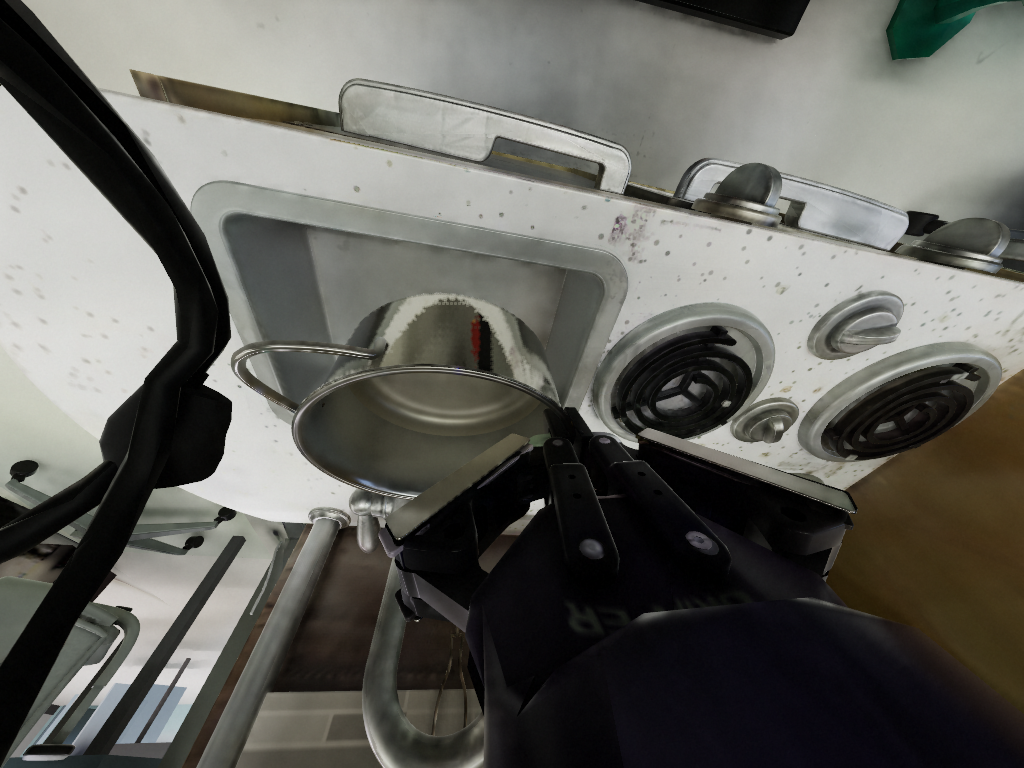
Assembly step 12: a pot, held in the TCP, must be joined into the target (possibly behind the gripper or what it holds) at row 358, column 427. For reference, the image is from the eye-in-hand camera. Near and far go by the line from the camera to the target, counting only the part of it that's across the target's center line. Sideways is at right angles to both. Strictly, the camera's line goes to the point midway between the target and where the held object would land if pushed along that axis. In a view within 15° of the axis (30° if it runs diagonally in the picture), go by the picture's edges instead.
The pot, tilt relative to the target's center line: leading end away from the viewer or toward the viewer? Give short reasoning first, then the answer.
If it were straight, the pot would be seen about 36° from end-on
It's seen about 47° from end-on
Its back end leans 47 - 36 = 11° away from the viewer, so its leading end points toward the viewer
Final answer: toward

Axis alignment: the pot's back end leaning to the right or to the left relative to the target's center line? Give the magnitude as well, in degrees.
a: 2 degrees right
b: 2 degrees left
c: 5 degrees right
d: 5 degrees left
c

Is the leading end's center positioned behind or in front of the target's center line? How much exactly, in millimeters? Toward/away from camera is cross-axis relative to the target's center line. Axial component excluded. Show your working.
Leading end at x=452, y=366, target at x=427, y=358
Gap along the axis ≈ 31.2 mm
Pushed straight in, it lands at x=458, y=341
Its miss has a component of 25.1 px toward the viewer
Scale that way ≈ 1.16 px/mm
Offset = 25.1 / 1.16 = 21.6 mm
Final answer: in front, 21.6 mm

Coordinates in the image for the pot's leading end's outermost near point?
x=476, y=300

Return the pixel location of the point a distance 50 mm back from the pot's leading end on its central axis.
x=445, y=436

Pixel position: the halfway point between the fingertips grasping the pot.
x=559, y=422

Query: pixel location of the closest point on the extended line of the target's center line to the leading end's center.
x=418, y=385
